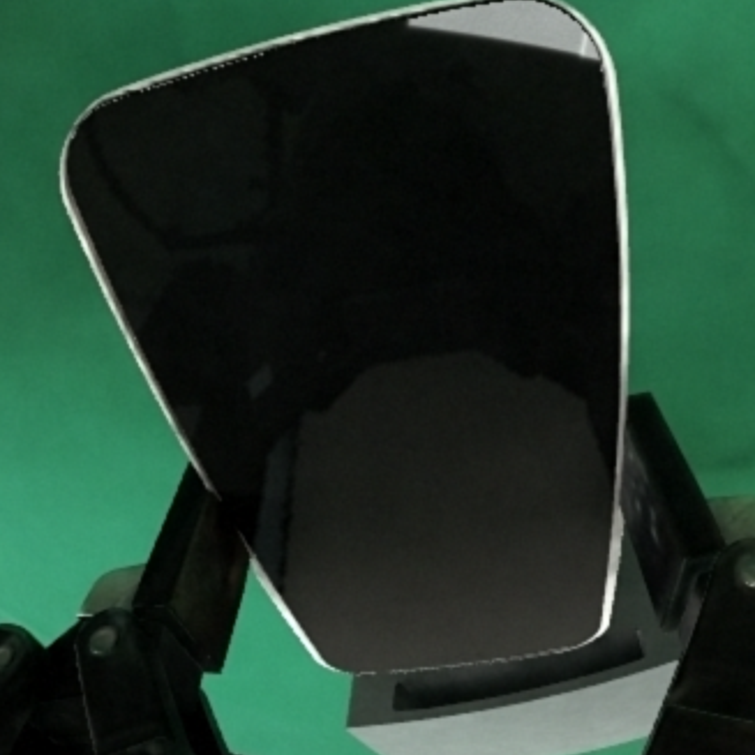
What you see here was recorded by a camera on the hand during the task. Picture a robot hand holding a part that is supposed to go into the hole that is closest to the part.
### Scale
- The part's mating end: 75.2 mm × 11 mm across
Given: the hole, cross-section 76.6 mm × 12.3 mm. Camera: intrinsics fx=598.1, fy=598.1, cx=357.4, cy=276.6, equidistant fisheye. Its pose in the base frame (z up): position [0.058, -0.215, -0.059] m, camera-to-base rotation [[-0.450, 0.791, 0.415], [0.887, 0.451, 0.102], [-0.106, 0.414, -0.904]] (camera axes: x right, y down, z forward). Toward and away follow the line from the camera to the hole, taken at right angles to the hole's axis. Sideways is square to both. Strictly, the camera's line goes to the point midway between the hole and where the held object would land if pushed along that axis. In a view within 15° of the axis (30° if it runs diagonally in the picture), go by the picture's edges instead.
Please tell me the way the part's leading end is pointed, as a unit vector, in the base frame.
[0.76, 0.64, -0.08]
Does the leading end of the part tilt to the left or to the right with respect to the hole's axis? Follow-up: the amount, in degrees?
10 degrees left
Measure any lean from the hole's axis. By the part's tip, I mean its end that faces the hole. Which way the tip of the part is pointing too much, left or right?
It points too much to the left.
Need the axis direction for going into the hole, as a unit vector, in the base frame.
[0.60, 0.80, 0.00]
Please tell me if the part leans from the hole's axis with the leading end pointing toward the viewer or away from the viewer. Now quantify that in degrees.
10 degrees away
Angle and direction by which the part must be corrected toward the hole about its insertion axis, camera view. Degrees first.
2° clockwise
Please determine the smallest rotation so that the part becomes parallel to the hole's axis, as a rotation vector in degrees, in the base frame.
[4, -3, 13]
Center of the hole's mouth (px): (515, 674)
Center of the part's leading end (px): (464, 652)
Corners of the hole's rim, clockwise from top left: (394, 679), (639, 622), (647, 657), (392, 713)
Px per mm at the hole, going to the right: 3.5
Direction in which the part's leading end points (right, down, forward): [0.23, 0.86, 0.45]
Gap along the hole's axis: 21.8 mm
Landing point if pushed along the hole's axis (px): (488, 684)
